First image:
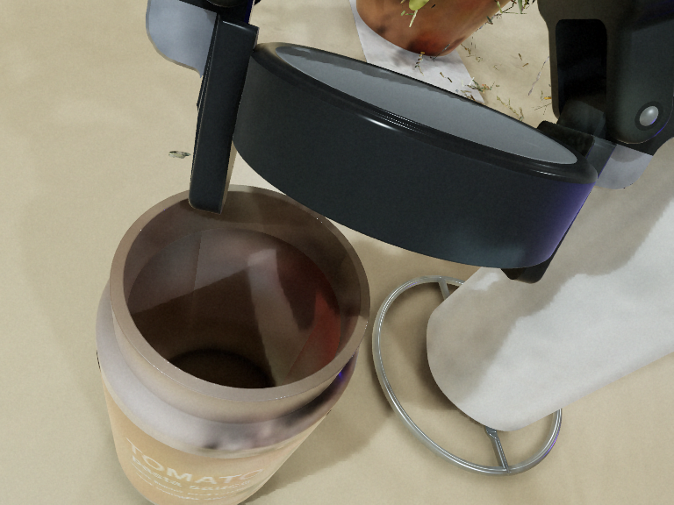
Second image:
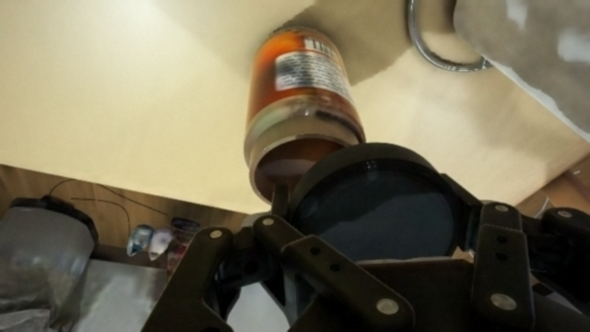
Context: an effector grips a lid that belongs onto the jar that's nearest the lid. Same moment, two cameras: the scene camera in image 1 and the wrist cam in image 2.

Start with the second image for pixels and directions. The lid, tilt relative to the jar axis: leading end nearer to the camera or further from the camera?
Further
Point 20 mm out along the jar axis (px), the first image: (267,225)
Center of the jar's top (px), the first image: (252,274)
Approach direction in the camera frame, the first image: [-0.31, 0.60, 0.74]
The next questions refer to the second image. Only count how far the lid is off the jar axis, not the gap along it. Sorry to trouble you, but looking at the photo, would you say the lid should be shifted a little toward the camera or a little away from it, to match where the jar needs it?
away
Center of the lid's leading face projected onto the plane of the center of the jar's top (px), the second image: (353,163)
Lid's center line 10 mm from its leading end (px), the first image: (411,133)
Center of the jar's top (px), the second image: (307,178)
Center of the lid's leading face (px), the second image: (366,215)
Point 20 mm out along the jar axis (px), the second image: (310,206)
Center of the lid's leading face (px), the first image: (394,175)
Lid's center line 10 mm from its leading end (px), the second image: (371,228)
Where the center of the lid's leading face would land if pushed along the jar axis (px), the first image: (344,264)
